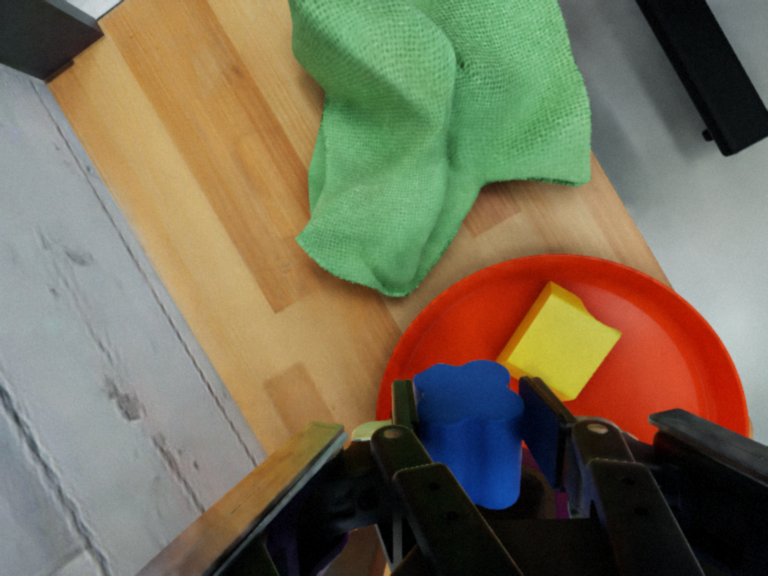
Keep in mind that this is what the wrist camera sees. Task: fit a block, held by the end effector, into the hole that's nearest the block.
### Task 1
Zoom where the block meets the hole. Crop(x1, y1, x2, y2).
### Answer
crop(340, 306, 610, 576)
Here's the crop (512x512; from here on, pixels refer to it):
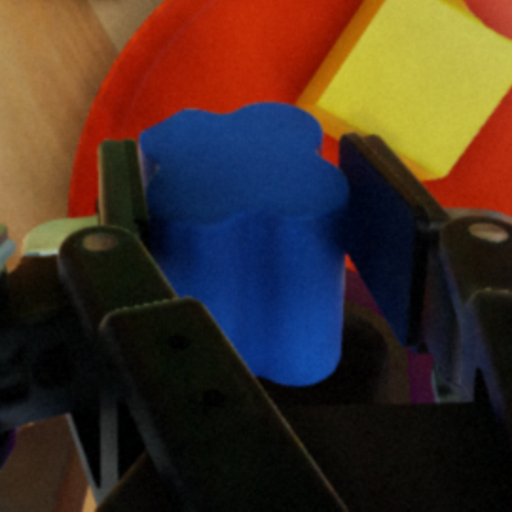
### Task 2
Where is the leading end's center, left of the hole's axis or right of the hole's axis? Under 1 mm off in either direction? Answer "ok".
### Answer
left
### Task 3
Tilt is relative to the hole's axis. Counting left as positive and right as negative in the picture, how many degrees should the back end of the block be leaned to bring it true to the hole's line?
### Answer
-9°
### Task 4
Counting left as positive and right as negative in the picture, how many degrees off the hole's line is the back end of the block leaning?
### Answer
9°
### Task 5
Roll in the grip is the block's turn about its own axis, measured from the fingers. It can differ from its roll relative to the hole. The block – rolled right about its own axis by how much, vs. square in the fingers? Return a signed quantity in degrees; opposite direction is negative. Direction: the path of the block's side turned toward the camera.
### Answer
1
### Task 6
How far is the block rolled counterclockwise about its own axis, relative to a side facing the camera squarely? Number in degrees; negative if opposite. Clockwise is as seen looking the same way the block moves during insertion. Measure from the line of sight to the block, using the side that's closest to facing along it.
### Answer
10
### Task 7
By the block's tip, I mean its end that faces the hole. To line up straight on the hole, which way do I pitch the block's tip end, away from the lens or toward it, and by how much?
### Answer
Toward the lens, 11°
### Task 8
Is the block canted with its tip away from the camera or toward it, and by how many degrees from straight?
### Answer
Tip away from the camera, 11°
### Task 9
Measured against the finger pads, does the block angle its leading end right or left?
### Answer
right
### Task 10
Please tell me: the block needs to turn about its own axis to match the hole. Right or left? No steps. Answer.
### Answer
left
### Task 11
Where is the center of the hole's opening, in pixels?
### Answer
[297, 349]
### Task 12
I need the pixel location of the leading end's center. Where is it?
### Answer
[239, 317]
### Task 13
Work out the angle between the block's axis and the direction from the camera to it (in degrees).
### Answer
44°
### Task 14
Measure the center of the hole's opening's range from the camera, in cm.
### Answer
20.2 cm
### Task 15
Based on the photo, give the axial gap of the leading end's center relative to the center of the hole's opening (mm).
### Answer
5.8 mm
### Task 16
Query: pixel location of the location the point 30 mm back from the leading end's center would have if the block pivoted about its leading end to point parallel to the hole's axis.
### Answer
[267, 188]
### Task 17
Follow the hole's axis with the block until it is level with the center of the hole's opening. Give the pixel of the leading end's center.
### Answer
[234, 340]
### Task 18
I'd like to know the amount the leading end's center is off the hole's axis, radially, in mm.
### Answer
13.0 mm
